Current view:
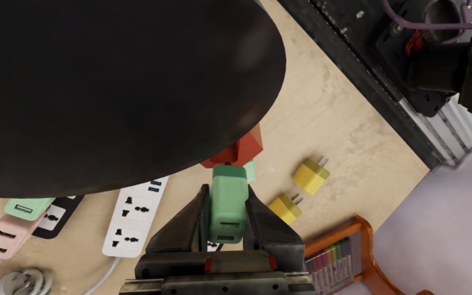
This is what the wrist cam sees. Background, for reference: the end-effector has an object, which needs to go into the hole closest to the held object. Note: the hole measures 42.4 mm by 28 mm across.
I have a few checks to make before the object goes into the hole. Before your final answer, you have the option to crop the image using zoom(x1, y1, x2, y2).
zoom(140, 110, 300, 270)
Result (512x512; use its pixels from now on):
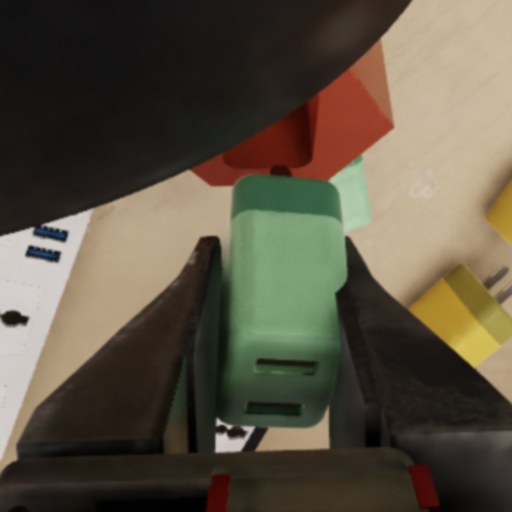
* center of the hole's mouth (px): [268, 130]
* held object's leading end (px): [276, 182]
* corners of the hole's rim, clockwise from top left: [216, 85], [320, 85], [311, 168], [223, 169]
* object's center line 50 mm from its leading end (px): [279, 340]
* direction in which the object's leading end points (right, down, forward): [-0.04, -0.65, 0.76]
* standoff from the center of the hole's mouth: 1.55 cm
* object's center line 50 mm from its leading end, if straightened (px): [282, 361]
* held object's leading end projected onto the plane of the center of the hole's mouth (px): [275, 137]
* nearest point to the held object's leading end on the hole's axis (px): [269, 176]
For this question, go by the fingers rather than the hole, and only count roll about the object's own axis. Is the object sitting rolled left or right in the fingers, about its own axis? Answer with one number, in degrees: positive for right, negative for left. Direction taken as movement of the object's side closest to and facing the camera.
9
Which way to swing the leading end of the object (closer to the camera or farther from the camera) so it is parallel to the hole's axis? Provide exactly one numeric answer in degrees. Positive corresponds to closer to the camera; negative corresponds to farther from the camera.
14
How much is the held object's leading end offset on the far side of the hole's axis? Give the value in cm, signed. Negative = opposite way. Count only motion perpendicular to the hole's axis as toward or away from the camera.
0.37
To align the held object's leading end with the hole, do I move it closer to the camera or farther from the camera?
closer
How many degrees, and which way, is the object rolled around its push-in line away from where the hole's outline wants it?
7° clockwise.
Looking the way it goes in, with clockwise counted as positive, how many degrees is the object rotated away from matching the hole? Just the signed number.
+7
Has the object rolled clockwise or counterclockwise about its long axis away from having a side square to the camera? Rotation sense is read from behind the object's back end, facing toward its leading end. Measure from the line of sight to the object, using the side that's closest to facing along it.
clockwise
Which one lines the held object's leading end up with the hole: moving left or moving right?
left
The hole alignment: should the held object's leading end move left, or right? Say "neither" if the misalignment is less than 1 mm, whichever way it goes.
left
